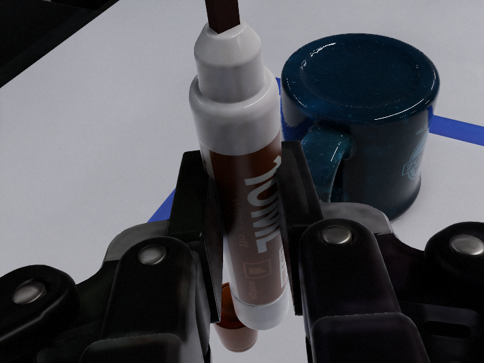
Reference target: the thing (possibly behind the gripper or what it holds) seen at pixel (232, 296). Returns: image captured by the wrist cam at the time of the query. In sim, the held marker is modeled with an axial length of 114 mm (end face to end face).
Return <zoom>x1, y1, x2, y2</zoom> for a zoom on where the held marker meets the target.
<zoom>200, 220, 340, 360</zoom>
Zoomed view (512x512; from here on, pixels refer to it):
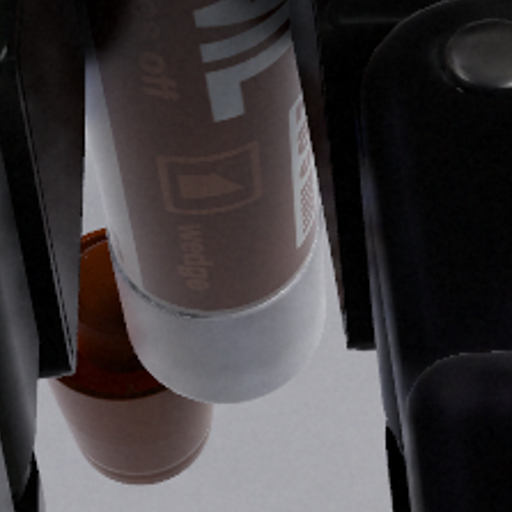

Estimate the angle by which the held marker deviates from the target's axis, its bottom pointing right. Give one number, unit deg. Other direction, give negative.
+1

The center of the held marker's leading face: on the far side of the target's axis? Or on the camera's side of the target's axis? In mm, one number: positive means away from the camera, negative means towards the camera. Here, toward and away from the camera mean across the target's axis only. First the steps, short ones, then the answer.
Bottom at (225, 310), target at (118, 278)
Gap along the axis ≈ 3.8 mm
Pushed straight on, it lands at (227, 331)
Its miss has a component of 67.9 px towards the camera
Scale that way ≈ 9.59 px/mm
Offset = 67.9 / 9.59 = 7.1 mm
So: -7.1
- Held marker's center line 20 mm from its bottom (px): (210, 198)
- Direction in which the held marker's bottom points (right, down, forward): [0.09, 0.64, 0.76]
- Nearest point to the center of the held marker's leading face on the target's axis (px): (115, 256)
